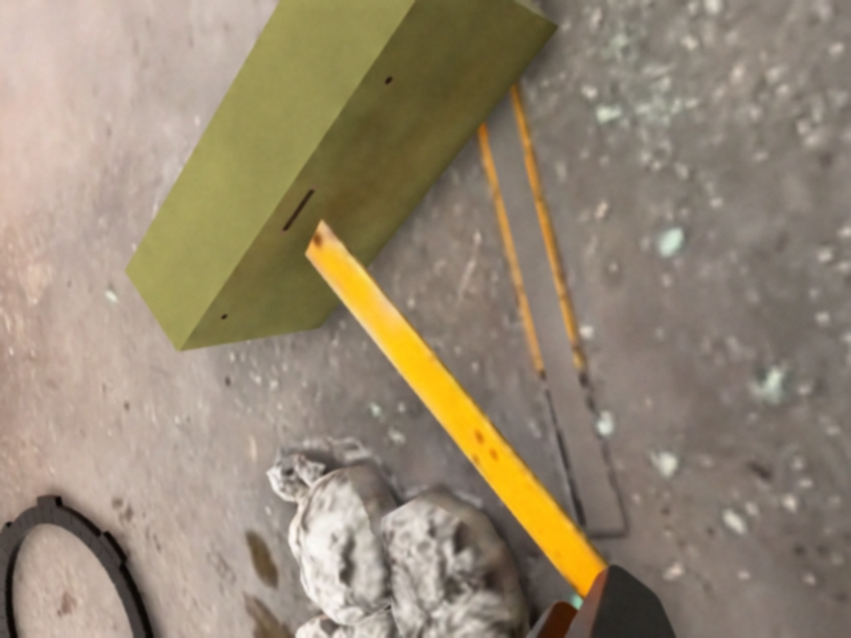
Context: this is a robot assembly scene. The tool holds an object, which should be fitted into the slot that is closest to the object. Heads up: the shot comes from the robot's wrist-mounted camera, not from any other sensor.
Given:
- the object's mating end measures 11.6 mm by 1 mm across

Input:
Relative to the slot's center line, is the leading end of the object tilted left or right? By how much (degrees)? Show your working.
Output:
Leading end at [313, 236]
50 mm back along its center line: [456, 409]
If it were straight, that would be at [450, 412]
The difference has a component of 6.9 px right
At about 4.94 px/mm, that's 6.9 / 4.94 = 1.4 mm
Its rear end leans asin(1.4 / 50) = 2° that way, so its leading end points left
=> 2° left

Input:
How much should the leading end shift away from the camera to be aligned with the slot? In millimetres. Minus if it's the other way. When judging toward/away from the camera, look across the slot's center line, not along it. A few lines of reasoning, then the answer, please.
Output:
Leading end at [313, 236], slot at [298, 210]
Gap along the axis ≈ 4.8 mm
Pushed straight in, it lands at [302, 220]
Its miss has a component of 10.6 px farther from the camera
Scale that way ≈ 2.29 px/mm
Offset = 10.6 / 2.29 = 4.6 mm
=> -4.6

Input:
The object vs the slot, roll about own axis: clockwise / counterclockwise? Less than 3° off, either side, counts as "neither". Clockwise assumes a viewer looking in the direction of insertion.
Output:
Counterclockwise

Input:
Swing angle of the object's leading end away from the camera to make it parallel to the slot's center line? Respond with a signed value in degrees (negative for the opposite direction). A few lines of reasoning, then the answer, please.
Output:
Leading end at [313, 236]
50 mm back along its center line: [456, 409]
If it were straight, that would be at [450, 412]
The difference has a component of 1.2 px farther from the camera
At about 0.94 px/mm, that's 1.2 / 0.94 = 1.3 mm
Its rear end leans asin(1.3 / 50) = 1° that way, so its leading end points closer to the camera
=> 1
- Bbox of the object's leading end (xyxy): [303, 217, 324, 254]
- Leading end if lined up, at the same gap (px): [310, 226]
